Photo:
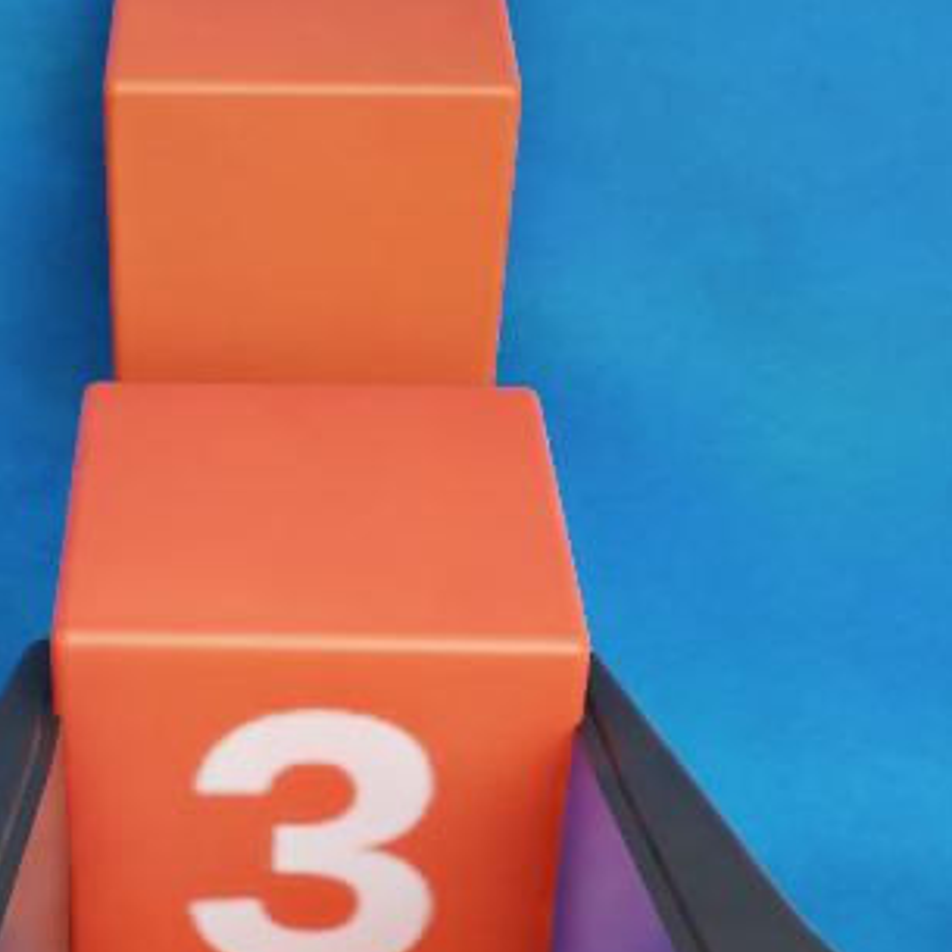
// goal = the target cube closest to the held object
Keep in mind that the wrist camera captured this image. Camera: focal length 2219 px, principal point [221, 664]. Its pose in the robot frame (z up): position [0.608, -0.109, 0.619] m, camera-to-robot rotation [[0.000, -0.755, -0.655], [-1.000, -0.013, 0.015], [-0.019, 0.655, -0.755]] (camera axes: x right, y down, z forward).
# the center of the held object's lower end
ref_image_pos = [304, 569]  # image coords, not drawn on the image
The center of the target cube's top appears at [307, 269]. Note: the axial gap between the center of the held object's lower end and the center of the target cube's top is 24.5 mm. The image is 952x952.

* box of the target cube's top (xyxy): [100, 81, 525, 436]
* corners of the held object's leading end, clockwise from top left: [83, 376], [539, 381], [503, 742], [95, 737]
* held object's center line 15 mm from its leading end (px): [308, 698]
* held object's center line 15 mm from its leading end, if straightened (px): [306, 715]
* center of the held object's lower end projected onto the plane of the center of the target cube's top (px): [302, 372]
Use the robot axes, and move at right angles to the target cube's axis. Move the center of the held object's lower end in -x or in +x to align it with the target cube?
+x
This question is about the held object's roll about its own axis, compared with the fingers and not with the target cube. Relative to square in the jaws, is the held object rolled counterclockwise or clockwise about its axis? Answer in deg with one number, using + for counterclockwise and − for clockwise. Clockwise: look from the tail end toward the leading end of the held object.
0
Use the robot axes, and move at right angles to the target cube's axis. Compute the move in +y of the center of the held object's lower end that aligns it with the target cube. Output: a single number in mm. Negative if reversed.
-0.2
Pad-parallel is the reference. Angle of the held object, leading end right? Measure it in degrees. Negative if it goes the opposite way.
0
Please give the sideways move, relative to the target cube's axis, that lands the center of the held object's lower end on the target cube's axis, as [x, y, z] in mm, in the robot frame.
[9.2, -0.2, 0.0]
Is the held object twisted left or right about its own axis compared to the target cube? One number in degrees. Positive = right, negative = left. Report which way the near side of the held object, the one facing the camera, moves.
0
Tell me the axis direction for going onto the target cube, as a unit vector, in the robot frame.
[0.00, 0.00, -1.00]
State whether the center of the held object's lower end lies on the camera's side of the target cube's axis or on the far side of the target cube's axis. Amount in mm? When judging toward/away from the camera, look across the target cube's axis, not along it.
9.2 mm to the far side
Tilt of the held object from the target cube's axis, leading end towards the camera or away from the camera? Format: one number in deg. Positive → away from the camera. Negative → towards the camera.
5
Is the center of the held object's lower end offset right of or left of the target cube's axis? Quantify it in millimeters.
0.5 mm left
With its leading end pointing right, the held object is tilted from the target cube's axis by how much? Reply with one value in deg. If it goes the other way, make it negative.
0
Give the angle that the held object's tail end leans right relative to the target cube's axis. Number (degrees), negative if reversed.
0
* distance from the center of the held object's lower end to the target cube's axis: 9.2 mm
